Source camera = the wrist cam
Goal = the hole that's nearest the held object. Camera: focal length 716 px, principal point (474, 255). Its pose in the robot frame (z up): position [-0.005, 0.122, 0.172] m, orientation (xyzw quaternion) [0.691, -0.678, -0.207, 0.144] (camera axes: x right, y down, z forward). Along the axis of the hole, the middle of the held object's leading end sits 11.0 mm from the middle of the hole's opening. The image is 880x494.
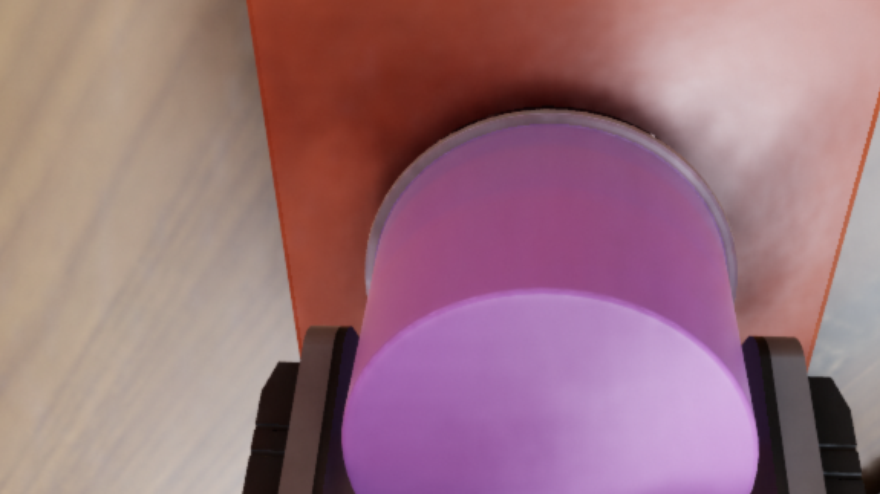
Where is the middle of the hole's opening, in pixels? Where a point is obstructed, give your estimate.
(545, 276)
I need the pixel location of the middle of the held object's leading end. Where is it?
(546, 284)
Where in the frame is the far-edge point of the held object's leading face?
(545, 425)
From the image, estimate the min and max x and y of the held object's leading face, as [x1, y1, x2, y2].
[368, 106, 733, 425]
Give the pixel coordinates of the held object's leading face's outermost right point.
(733, 287)
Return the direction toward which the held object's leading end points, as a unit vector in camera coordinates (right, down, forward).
[0.10, -0.47, 0.88]
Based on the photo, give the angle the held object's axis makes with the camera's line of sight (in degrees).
30 deg
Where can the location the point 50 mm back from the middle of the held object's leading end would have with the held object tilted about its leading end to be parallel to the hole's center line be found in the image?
(545, 458)
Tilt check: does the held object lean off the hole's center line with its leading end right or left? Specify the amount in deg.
0 deg
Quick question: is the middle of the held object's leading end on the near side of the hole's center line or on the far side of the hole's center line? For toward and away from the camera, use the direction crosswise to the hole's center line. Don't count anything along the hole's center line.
near side
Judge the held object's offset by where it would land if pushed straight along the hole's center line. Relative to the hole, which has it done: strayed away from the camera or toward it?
toward
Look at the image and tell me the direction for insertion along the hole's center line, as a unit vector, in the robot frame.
[0.00, 0.00, -1.00]
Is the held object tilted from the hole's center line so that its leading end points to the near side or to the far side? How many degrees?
far side, 1 deg
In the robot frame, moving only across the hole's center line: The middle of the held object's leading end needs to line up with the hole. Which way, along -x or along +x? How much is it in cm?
-x, 0.43 cm
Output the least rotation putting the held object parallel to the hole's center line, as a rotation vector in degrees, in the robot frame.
[0, -1, 0]
